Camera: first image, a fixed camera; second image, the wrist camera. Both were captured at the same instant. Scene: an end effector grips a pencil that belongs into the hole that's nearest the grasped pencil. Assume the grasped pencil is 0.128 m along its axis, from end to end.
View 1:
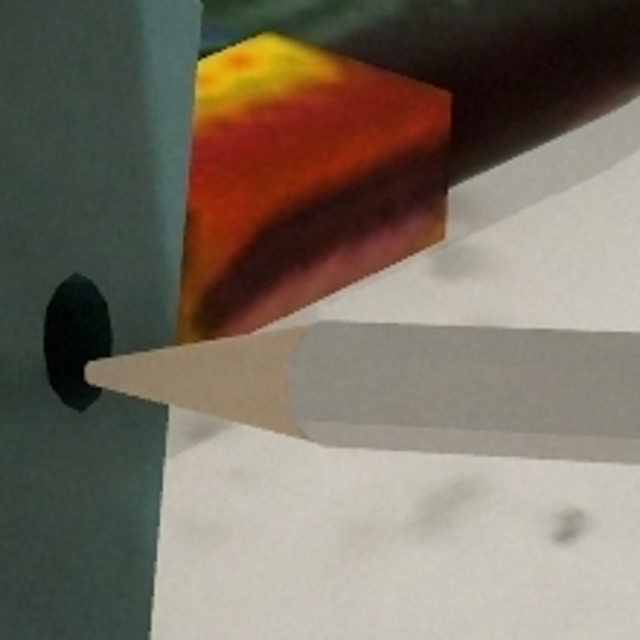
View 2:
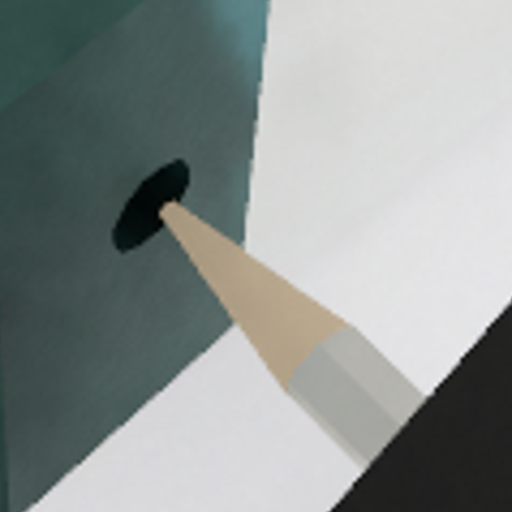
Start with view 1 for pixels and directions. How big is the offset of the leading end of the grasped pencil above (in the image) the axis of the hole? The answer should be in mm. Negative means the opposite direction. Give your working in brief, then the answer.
Leading end at [91, 372], hole at [78, 342]
Gap along the axis ≈ 0.2 mm
Pushed straight in, it lands at [89, 372]
Its miss has a component of 30.2 px toward the bottom of the picture
Scale that way ≈ 19.75 px/mm
Offset = 30.2 / 19.75 = 1.5 mm
Answer: -1.5

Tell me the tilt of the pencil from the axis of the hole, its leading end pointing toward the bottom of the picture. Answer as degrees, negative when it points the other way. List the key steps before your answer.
Leading end at [91, 372]
30 mm back along its center line: [603, 397]
If it were straight, that would be at [636, 372]
The difference has a component of 24.6 px toward the bottom of the picture
At about 21.25 px/mm, that's 24.6 / 21.25 = 1.2 mm
Its back end leans asin(1.2 / 30) = 2° that way, so its leading end points toward the top of the picture
Answer: -2

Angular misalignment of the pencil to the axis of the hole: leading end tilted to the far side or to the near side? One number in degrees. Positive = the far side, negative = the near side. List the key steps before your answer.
If it were straight, the pencil would be seen about 60° from end-on
It's seen about 53° from end-on
Its back end leans 60 - 53 = 7° to the near side, so its leading end points to the far side
Answer: +7
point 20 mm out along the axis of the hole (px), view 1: [434, 340]
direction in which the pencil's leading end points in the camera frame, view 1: [-0.83, -0.08, 0.55]
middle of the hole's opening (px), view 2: [151, 206]
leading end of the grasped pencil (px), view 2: [167, 208]
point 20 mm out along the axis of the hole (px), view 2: [402, 398]
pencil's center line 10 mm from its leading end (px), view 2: [276, 316]
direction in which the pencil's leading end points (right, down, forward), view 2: [-0.71, -0.68, 0.17]
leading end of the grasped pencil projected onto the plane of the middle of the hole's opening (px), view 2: [165, 206]

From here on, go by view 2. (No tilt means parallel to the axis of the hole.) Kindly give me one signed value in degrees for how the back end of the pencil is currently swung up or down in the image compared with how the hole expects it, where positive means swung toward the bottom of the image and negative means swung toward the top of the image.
+7°

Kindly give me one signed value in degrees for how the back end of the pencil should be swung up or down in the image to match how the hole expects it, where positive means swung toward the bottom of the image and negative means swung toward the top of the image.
-7°
